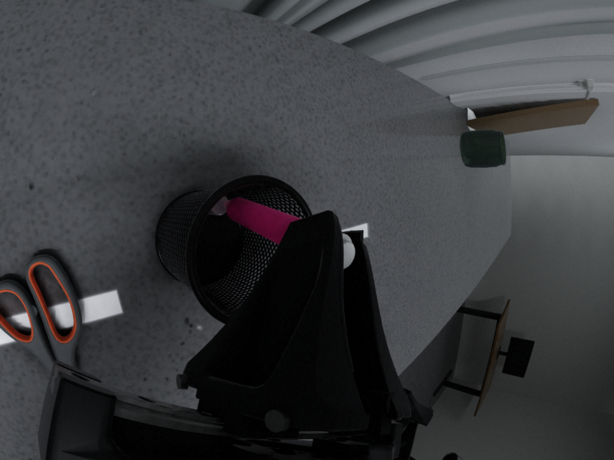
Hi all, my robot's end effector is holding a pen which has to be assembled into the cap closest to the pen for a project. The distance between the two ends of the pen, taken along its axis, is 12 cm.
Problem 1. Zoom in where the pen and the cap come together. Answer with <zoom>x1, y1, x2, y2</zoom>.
<zoom>200, 150, 300, 250</zoom>
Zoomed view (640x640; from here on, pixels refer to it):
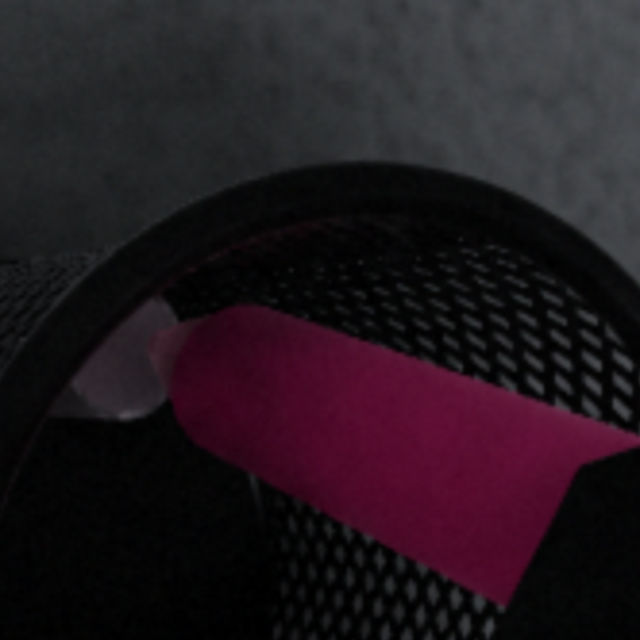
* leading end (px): (159, 344)
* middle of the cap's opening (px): (125, 351)
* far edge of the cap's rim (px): (179, 350)
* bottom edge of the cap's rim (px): (126, 412)
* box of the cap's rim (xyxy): [70, 291, 179, 412]
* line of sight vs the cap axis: 25°
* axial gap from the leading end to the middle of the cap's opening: 13.0 mm
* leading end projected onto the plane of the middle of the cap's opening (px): (111, 345)
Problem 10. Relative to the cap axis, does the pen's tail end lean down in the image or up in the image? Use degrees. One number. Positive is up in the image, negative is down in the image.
-10
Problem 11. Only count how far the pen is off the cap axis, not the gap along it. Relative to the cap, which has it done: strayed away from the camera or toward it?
toward
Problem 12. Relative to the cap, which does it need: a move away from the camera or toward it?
away
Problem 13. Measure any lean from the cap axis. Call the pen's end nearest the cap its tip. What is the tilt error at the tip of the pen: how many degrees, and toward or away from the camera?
4° away from the camera
